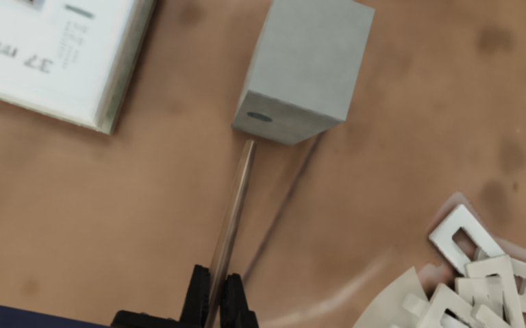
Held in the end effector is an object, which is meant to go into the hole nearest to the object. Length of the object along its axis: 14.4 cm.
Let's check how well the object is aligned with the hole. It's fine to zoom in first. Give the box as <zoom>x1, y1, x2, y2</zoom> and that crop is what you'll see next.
<zoom>170, 90, 310, 230</zoom>
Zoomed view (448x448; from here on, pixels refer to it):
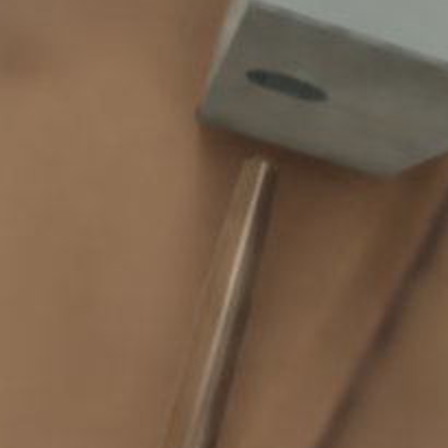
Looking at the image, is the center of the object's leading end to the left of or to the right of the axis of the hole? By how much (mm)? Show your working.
Leading end at (265, 157), hole at (288, 86)
Gap along the axis ≈ 10.5 mm
Pushed straight in, it lands at (284, 91)
Its miss has a component of 2.2 px to the left
Scale that way ≈ 6.69 px/mm
Offset = 2.2 / 6.69 = 0.3 mm
So: Left, 0.3 mm
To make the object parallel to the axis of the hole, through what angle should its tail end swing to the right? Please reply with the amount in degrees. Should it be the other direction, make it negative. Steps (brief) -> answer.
Leading end at (265, 157)
30 mm back along its center line: (214, 351)
If it were straight, that would be at (209, 349)
The difference has a component of 4.8 px to the right
At about 6.76 px/mm, that's 4.8 / 6.76 = 0.7 mm
Its tail end leans asin(0.7 / 30) = 1° that way, so its leading end points to the left
So: -1
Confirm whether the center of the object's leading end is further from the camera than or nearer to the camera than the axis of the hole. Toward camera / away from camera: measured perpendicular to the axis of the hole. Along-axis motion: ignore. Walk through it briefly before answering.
Leading end at (265, 157), hole at (288, 86)
Gap along the axis ≈ 10.5 mm
Pushed straight in, it lands at (284, 91)
Its miss has a component of 6.2 px further from the camera
Scale that way ≈ 1.41 px/mm
Offset = 6.2 / 1.41 = 4.4 mm
So: Further
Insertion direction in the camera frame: [0.27, -0.96, 0.10]
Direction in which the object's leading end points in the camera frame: [0.25, -0.96, 0.09]
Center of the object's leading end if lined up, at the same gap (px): (268, 153)
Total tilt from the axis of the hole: 1°
